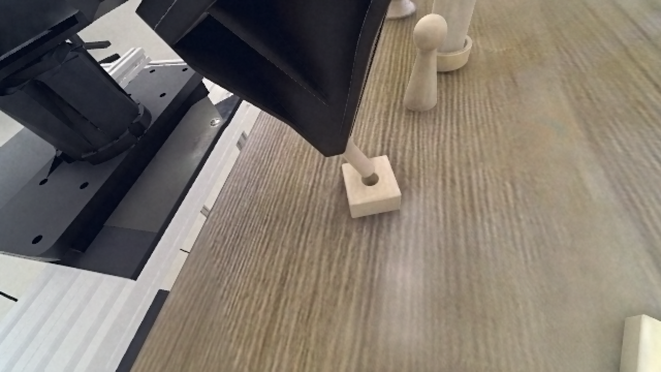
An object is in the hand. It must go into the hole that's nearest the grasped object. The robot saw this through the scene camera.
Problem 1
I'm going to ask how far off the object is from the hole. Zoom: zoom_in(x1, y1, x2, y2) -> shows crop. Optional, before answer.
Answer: zoom_in(340, 100, 450, 210)
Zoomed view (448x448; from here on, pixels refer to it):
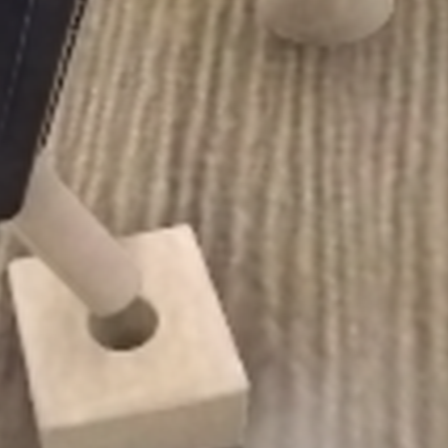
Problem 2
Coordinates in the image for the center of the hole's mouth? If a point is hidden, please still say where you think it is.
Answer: (122, 320)
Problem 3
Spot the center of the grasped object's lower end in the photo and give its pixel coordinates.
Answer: (117, 292)
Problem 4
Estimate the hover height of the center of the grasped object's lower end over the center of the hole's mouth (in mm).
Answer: 6 mm
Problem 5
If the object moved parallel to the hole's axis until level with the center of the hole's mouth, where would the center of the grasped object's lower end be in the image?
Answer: (119, 319)
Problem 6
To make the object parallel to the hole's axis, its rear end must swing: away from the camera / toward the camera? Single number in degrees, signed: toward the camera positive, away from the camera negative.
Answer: 10.7
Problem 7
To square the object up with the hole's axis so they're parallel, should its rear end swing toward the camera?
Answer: Yes
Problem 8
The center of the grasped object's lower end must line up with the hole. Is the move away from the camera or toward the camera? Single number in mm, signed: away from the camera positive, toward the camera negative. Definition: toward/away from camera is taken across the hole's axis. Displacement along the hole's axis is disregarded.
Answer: 0
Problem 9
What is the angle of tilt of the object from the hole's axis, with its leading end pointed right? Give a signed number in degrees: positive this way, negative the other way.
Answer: 31.3
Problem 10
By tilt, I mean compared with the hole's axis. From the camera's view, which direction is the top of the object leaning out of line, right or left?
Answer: Left
